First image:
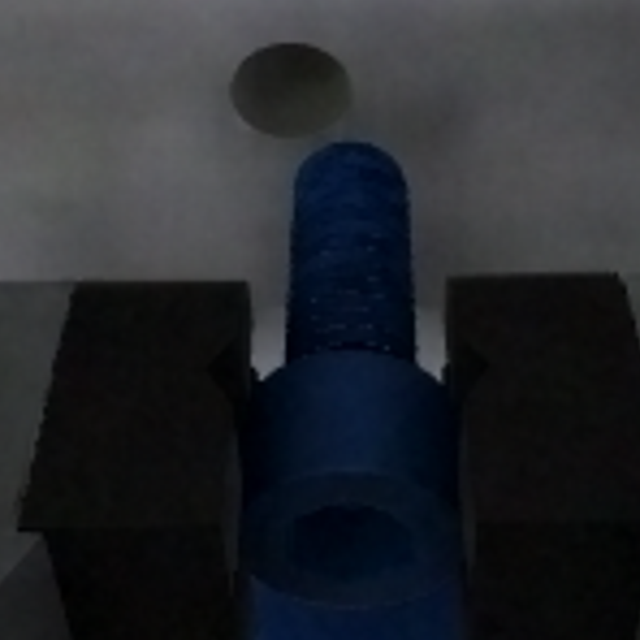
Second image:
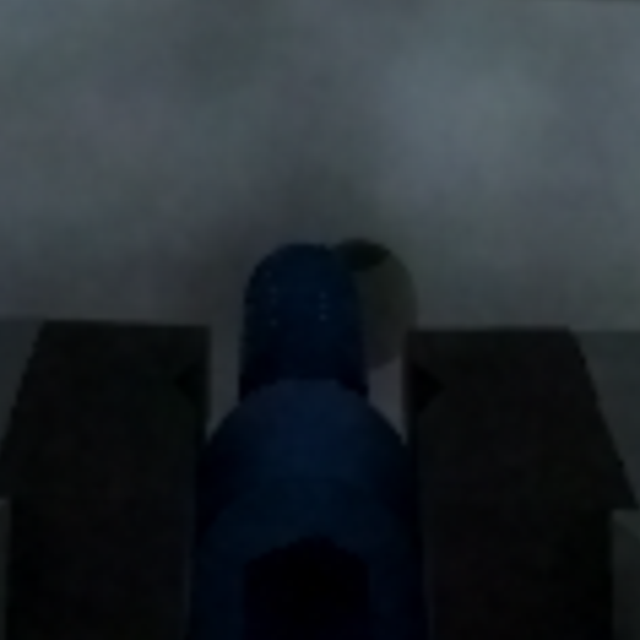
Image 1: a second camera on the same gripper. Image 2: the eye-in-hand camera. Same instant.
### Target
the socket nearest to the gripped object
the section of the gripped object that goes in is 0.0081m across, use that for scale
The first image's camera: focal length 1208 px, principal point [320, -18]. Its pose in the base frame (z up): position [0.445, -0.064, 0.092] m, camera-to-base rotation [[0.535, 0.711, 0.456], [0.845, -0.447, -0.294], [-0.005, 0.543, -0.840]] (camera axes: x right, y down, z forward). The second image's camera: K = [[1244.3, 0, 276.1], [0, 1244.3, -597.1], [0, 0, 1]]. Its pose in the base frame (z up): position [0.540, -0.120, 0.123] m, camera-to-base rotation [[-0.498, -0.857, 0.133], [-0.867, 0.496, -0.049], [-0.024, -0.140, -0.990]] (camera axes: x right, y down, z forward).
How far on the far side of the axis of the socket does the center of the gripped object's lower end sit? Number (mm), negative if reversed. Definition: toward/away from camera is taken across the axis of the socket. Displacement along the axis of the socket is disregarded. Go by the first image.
3
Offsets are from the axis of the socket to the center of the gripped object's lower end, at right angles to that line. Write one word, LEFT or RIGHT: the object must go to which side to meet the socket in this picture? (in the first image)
LEFT
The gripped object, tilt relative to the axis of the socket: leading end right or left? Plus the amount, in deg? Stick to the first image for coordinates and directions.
right, 1°
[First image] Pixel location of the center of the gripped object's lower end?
[350, 185]
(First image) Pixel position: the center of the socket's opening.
[291, 93]
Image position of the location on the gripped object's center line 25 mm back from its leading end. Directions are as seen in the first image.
[350, 499]
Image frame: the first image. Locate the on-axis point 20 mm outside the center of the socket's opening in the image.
[282, 296]
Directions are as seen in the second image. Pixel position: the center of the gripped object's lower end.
[301, 300]
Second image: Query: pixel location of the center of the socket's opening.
[358, 306]
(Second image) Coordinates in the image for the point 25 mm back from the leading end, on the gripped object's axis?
[307, 574]
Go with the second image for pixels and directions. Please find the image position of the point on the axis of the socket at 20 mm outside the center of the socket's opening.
[371, 499]
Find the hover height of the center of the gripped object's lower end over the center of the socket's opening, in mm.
6 mm
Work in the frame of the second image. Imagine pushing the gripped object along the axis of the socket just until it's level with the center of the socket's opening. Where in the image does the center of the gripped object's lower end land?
[301, 253]
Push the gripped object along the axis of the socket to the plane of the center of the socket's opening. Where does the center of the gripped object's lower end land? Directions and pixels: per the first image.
[349, 129]
